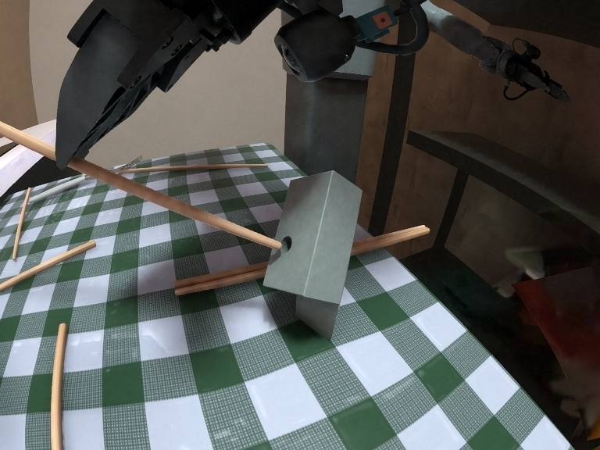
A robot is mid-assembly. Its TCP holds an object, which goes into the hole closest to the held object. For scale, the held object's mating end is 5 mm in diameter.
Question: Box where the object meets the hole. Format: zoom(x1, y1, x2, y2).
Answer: zoom(230, 190, 330, 290)
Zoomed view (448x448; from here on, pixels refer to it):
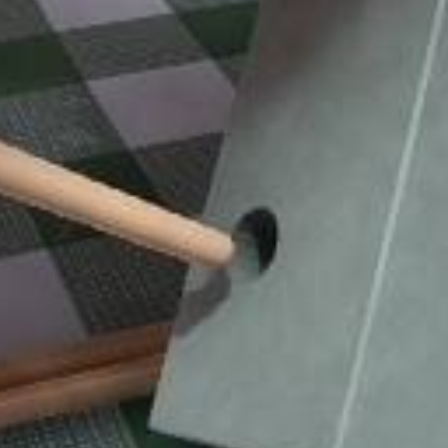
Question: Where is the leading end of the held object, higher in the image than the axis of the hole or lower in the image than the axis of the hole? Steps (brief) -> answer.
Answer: Leading end at (228, 255), hole at (251, 246)
Gap along the axis ≈ 2.5 mm
Pushed straight in, it lands at (244, 261)
Its miss has a component of 16.8 px down in the image
Scale that way ≈ 8.47 px/mm
Offset = 16.8 / 8.47 = 2.0 mm
Answer: Lower
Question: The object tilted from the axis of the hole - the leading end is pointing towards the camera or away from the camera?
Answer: Towards
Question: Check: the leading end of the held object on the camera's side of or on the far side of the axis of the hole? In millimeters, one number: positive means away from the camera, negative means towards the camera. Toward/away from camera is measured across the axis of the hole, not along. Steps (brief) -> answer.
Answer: Leading end at (228, 255), hole at (251, 246)
Gap along the axis ≈ 2.5 mm
Pushed straight in, it lands at (244, 261)
Its miss has a component of 1.2 px away from the camera
Scale that way ≈ 4.97 px/mm
Offset = 1.2 / 4.97 = 0.2 mm
Answer: 0.2
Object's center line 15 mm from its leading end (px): (112, 211)
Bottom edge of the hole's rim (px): (237, 284)
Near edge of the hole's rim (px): (274, 254)
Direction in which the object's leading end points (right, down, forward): [0.85, 0.36, 0.38]
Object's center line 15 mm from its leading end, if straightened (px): (124, 216)
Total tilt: 15 deg
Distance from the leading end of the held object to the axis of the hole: 2.0 mm
